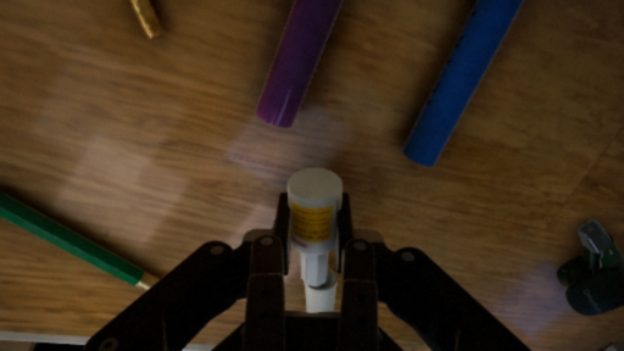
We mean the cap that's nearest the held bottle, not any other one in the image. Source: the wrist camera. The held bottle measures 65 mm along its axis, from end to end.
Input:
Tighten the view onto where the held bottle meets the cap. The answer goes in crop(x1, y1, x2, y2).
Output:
crop(260, 170, 410, 320)
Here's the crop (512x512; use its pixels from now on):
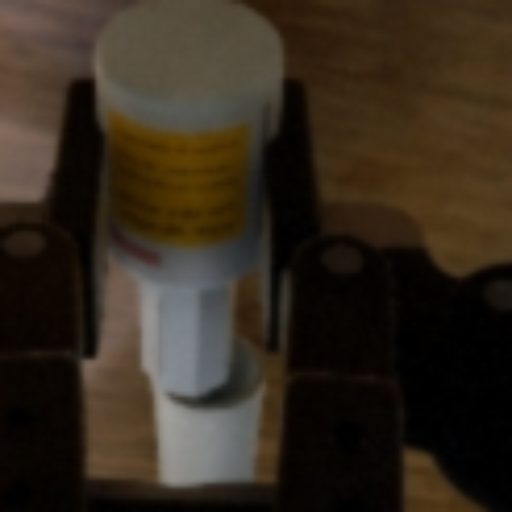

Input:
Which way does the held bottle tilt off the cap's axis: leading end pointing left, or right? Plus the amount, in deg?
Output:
0 deg

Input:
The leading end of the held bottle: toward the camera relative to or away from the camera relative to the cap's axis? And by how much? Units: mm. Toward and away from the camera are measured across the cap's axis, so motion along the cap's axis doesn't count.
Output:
7 mm toward

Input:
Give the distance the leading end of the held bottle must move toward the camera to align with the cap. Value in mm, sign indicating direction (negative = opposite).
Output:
-7

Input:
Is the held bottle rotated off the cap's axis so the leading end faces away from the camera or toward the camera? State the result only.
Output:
Away
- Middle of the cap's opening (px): (208, 367)
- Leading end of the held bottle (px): (187, 361)
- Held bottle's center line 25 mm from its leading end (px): (188, 252)
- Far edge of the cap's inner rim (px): (208, 332)
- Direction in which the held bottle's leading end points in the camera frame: [0.00, 0.81, 0.58]
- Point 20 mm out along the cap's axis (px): (210, 279)
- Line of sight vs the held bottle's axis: 40 deg
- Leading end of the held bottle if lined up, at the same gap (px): (209, 330)
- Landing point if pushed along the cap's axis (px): (187, 397)
